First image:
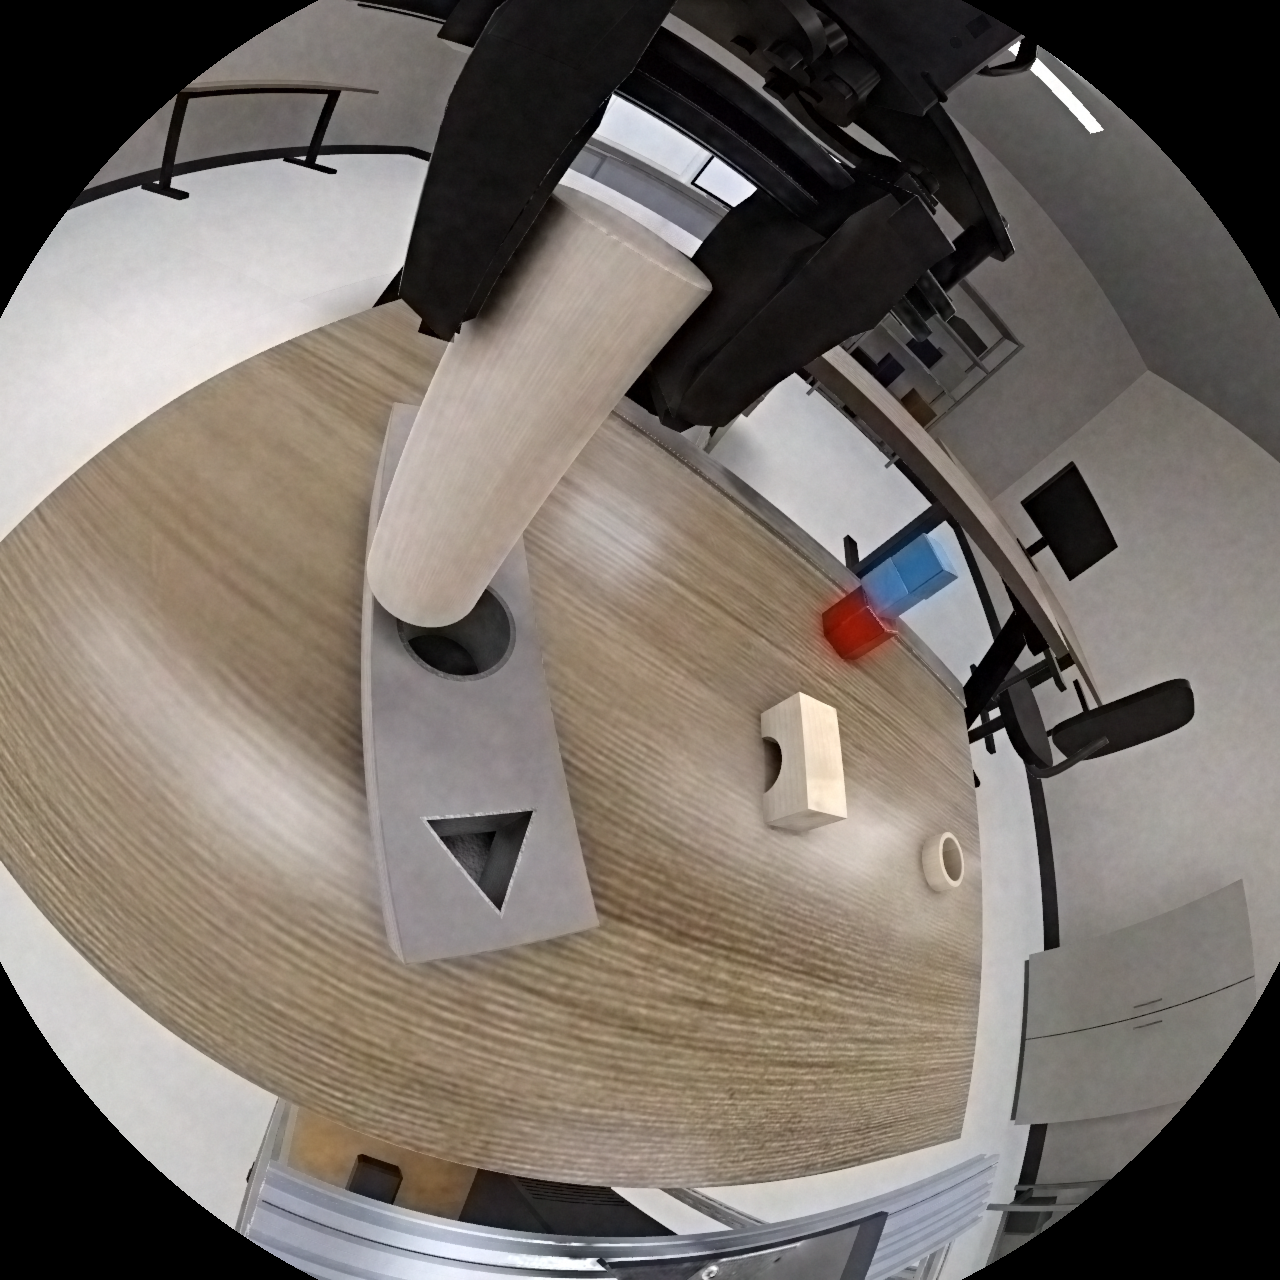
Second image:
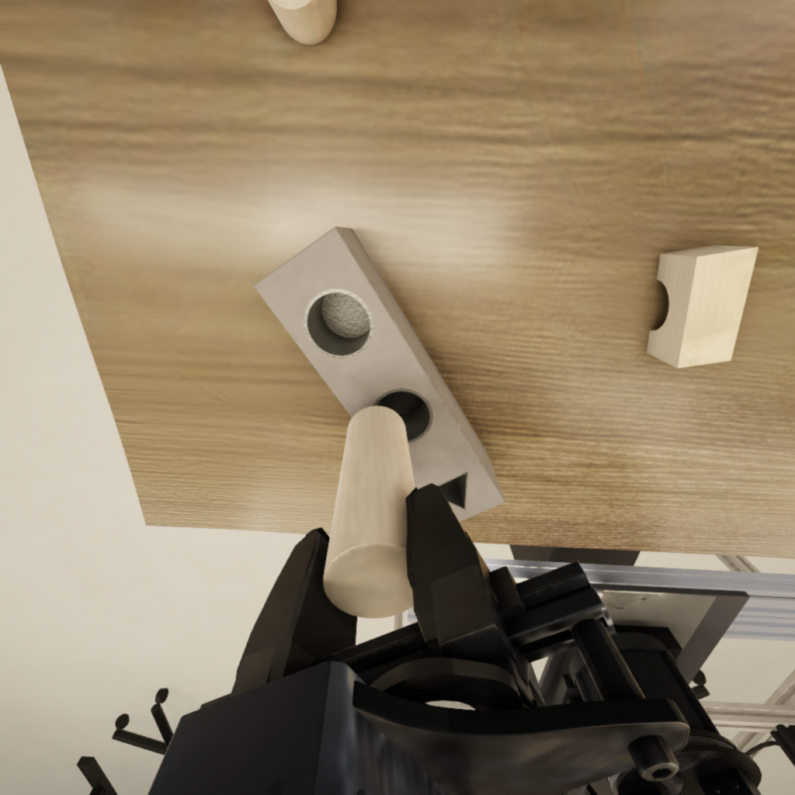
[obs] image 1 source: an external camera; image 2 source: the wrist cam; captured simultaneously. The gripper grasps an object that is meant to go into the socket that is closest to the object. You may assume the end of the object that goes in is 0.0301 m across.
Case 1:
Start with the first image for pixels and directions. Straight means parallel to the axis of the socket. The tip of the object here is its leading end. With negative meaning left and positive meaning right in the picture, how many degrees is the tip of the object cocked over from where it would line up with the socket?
-4.5°

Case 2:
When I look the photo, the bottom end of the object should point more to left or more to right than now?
right

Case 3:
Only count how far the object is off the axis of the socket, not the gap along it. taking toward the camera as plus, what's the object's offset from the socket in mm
-1.0 mm

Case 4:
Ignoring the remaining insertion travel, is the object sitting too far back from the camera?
Yes.

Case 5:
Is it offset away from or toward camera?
Away

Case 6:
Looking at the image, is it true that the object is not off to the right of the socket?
Yes
